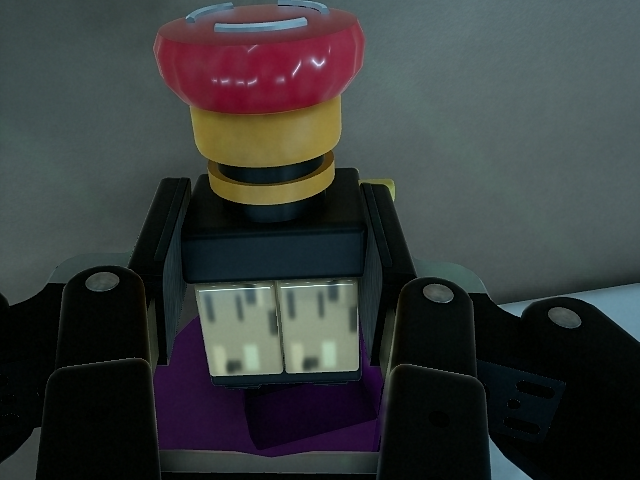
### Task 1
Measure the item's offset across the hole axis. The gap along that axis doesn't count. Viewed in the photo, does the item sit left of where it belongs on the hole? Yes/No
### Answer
Yes
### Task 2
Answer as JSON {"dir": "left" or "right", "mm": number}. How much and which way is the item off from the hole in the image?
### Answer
{"dir": "left", "mm": 5.1}
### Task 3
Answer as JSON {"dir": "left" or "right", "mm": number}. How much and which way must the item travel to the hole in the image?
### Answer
{"dir": "right", "mm": 5.1}
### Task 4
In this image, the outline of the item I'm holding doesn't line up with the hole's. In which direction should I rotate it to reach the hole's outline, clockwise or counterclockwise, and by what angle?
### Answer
Counterclockwise, 15°.
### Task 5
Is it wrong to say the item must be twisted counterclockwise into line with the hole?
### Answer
No
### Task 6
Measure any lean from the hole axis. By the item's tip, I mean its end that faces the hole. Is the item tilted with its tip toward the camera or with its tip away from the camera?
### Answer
It's tilted 9° with its tip toward the camera.
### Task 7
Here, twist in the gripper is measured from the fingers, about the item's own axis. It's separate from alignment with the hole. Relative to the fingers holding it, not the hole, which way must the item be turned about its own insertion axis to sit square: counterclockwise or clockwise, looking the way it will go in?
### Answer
Counterclockwise
